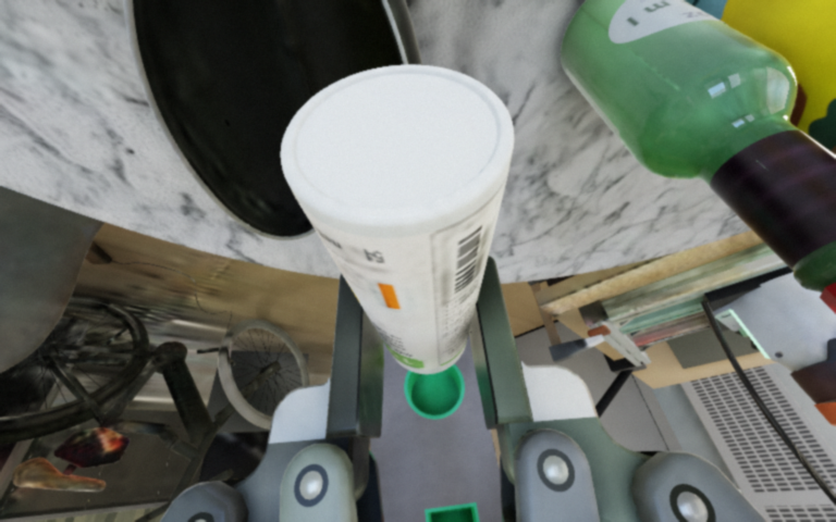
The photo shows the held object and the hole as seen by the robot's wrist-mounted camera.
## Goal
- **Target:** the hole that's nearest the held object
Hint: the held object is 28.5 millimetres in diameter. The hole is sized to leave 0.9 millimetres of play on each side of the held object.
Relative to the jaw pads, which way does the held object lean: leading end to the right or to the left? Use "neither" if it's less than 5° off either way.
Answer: neither
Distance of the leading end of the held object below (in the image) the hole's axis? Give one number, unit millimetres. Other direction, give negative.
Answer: 0
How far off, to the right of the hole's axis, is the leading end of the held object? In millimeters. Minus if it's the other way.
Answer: 0
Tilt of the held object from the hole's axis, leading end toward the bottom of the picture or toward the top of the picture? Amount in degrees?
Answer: up, 5°
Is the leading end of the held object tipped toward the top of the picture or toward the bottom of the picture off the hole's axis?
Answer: up
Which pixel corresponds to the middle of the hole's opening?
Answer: x=434, y=385
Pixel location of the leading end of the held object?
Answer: x=426, y=331
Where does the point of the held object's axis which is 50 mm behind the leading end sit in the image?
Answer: x=415, y=261
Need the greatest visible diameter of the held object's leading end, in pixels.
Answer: 81 px
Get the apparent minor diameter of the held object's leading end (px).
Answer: 79 px
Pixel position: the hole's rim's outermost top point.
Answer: x=433, y=358
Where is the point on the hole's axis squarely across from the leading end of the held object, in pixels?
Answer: x=427, y=330
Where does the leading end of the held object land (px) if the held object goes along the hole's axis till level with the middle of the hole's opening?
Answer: x=433, y=386
